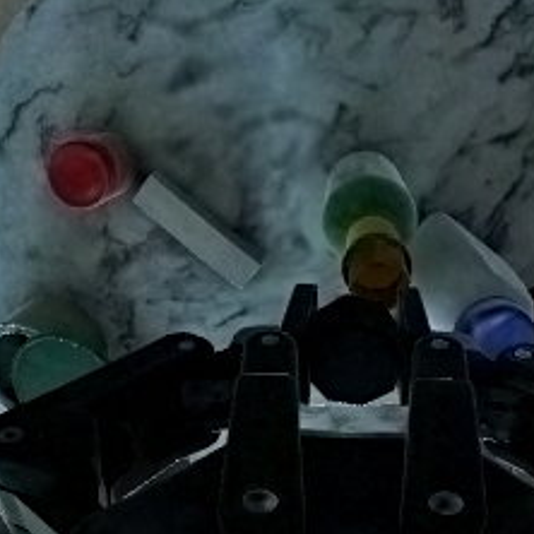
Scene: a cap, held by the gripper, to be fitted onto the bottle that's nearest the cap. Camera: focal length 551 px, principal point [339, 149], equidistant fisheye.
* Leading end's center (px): [354, 331]
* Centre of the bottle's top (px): [379, 286]
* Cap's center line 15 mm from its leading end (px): [354, 357]
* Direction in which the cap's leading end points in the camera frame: [0.03, -0.16, 0.99]
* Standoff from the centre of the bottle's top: 32 mm
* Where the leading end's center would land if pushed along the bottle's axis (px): [353, 291]
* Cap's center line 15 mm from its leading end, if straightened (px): [355, 355]

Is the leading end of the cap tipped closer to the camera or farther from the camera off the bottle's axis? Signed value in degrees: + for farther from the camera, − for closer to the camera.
-1
